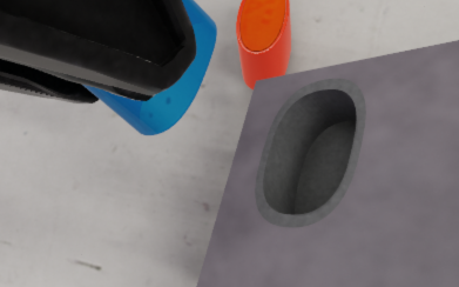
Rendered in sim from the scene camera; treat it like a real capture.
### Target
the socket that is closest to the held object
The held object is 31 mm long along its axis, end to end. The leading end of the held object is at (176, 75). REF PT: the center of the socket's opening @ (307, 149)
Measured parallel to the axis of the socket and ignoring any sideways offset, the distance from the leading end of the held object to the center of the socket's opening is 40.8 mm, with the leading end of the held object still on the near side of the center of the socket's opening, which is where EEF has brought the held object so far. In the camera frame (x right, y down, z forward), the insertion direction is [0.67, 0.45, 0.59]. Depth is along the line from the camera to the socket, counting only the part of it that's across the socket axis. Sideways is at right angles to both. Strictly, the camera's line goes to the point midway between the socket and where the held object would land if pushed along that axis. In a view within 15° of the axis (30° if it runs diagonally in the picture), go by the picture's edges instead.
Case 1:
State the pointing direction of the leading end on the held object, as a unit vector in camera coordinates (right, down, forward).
[0.65, 0.49, 0.59]
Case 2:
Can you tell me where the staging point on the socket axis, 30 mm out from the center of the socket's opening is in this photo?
(232, 79)
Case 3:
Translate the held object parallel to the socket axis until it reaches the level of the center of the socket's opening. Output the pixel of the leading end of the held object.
(288, 171)
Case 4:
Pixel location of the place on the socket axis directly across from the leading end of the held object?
(198, 47)
